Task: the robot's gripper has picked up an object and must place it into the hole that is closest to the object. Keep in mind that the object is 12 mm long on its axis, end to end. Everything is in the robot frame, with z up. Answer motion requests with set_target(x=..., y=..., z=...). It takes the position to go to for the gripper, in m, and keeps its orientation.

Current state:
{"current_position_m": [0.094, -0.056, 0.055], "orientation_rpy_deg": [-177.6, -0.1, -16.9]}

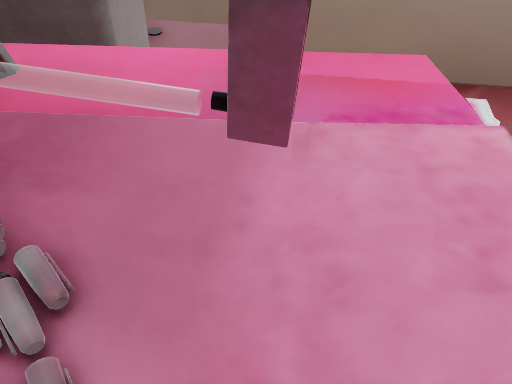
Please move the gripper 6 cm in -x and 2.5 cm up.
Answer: set_target(x=0.034, y=-0.056, z=0.080)
